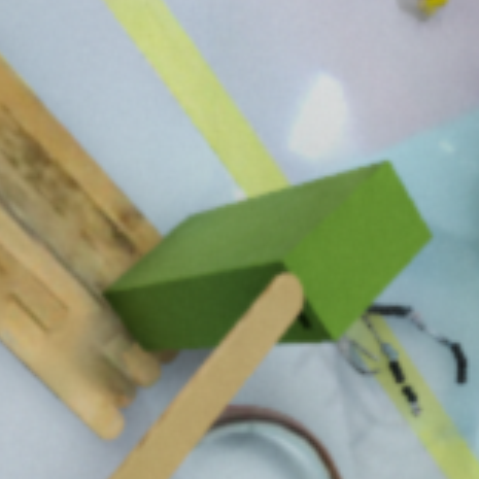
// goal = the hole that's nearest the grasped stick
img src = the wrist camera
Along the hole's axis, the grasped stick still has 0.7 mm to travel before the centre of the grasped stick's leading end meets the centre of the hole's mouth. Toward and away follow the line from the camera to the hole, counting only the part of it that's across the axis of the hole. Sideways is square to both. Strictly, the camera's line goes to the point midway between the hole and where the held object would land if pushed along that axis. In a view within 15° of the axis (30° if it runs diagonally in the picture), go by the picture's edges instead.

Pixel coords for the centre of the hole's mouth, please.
[296, 309]
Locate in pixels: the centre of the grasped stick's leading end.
[297, 283]
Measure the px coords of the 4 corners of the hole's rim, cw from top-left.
[279, 290], [288, 289], [314, 329], [305, 329]
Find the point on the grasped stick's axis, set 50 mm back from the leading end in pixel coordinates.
[155, 458]
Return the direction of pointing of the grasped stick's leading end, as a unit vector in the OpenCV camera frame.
[0.51, -0.67, 0.54]
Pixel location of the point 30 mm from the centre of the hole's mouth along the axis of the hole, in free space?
[206, 401]
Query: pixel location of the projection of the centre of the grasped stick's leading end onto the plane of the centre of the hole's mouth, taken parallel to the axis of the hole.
[299, 281]
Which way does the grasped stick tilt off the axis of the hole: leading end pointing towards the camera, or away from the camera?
away
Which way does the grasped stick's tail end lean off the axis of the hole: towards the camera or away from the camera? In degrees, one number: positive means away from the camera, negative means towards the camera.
-5
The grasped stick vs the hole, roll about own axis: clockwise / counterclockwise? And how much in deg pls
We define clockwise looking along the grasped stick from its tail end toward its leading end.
Hard to tell from this view: probably between 30° clockwise and 2° counterclockwise. A closer look or another angle would help.
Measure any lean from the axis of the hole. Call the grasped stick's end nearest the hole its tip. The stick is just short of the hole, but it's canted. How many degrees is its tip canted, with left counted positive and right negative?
+5°
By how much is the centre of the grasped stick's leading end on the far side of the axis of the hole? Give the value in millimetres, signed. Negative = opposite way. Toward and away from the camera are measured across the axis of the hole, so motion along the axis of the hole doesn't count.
-8.8
